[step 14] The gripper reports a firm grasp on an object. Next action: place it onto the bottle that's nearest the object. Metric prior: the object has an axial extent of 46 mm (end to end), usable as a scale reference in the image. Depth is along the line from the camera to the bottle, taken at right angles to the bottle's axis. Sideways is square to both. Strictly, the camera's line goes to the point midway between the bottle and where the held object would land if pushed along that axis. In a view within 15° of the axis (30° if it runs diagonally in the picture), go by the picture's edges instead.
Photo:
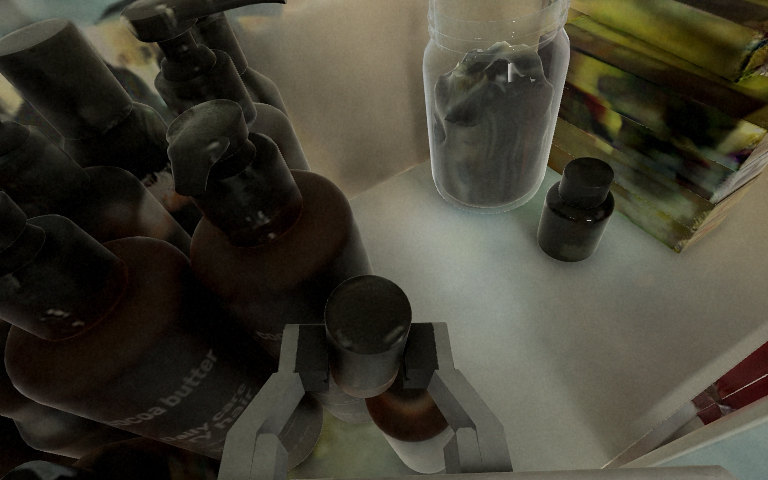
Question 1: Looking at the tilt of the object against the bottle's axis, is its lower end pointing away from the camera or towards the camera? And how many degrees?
away, 7°
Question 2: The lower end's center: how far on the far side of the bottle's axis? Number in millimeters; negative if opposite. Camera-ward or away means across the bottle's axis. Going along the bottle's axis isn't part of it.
9
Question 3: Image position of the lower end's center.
(364, 363)
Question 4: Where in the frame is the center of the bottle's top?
(409, 382)
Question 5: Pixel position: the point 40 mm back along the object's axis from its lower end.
(367, 319)
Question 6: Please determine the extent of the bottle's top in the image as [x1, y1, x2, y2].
[378, 352, 441, 416]
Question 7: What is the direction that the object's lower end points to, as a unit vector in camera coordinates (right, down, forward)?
[-0.07, 0.60, 0.79]
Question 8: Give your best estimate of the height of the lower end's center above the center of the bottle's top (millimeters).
19 mm
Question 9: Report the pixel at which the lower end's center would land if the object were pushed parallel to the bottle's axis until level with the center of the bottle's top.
(373, 378)
